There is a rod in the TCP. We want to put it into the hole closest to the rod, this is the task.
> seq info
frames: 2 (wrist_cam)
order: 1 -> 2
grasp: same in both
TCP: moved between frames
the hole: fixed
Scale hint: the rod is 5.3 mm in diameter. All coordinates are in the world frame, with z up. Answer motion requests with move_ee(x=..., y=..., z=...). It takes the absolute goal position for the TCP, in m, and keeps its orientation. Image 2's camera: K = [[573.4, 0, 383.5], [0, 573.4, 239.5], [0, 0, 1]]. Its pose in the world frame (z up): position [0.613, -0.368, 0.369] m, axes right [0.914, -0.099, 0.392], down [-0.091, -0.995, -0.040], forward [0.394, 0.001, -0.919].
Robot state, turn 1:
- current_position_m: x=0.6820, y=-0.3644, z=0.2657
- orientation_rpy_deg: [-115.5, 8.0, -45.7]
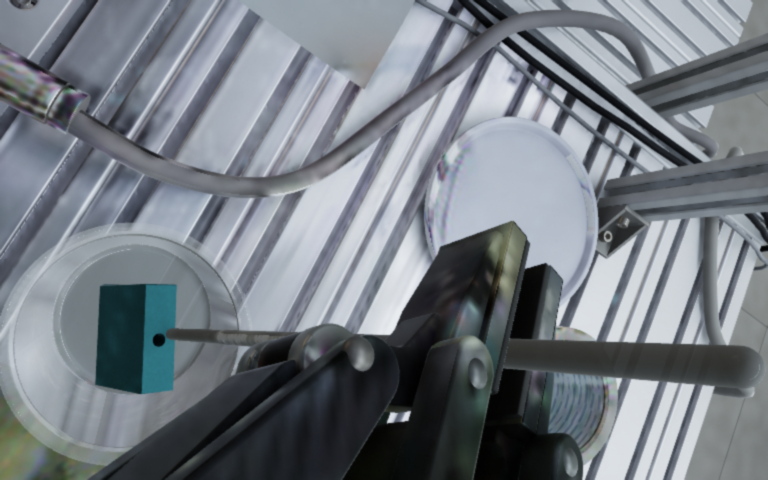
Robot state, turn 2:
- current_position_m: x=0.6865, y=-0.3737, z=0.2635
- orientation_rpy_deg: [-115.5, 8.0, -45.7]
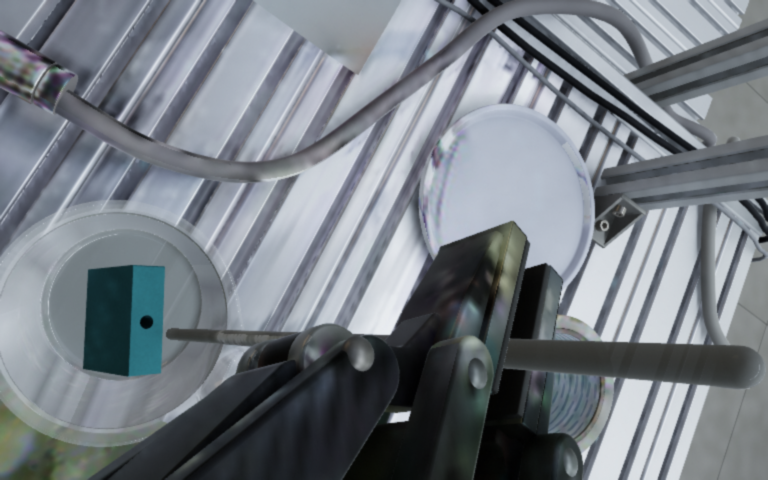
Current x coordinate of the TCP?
0.6865 m
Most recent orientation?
[-115.5, 8.0, -45.7]
